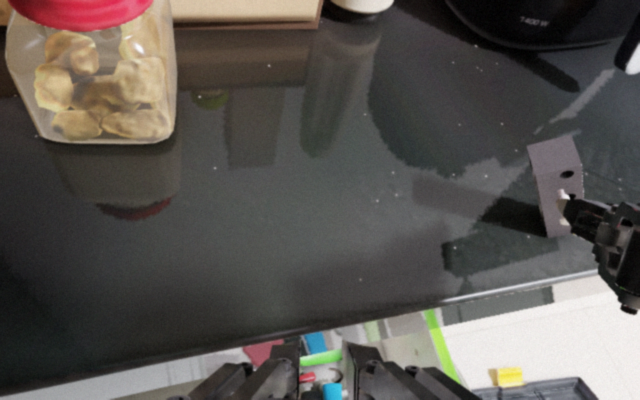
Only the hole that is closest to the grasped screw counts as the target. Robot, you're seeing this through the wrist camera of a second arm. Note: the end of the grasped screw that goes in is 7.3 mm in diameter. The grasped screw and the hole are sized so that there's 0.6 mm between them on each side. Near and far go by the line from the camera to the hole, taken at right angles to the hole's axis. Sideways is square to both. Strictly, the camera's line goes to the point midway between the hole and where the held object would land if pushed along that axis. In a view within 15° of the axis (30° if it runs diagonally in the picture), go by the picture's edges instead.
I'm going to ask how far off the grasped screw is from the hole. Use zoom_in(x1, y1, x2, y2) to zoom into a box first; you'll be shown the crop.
zoom_in(510, 130, 610, 230)
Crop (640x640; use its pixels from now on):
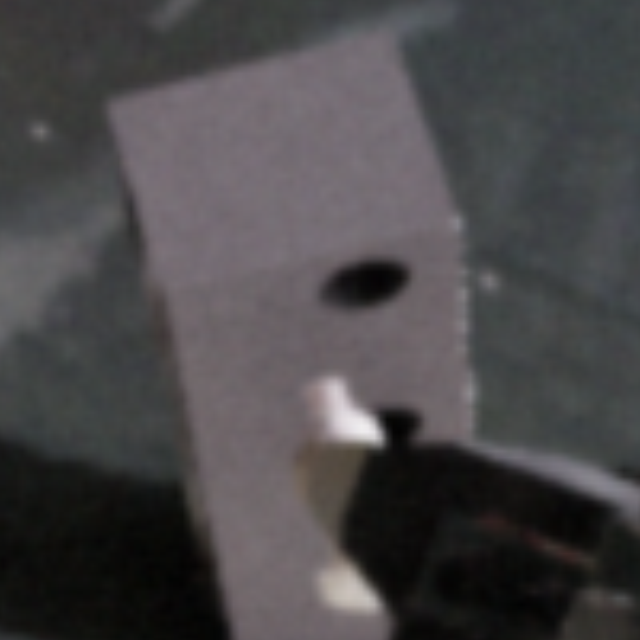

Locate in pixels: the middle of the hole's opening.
(364, 285)

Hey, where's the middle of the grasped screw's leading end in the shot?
(323, 386)

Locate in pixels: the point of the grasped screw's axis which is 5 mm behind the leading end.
(335, 427)

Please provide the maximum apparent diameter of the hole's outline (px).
94 px

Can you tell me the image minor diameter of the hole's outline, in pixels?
45 px

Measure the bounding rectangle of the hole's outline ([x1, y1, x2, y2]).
[318, 260, 410, 310]

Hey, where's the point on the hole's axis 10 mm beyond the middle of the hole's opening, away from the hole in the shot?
(391, 366)

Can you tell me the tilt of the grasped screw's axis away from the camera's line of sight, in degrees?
59 degrees

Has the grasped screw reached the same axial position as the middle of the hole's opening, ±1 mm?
No

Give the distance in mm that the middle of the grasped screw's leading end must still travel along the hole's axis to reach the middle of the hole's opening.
6.8 mm

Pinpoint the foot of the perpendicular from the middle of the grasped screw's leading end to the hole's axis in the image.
(382, 340)

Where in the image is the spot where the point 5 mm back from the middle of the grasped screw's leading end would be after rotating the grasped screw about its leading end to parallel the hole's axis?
(336, 426)

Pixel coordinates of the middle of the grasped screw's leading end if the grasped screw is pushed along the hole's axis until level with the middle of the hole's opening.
(306, 331)

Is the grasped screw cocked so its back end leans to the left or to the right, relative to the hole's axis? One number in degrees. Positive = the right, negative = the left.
-1

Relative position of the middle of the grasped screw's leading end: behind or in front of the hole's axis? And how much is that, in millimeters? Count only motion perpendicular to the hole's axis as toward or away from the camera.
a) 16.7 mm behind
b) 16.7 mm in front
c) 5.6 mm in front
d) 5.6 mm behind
d

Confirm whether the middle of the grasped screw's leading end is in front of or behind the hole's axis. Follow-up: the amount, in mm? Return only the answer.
Behind, 5.6 mm

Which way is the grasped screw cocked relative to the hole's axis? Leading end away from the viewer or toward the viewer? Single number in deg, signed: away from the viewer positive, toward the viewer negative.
0
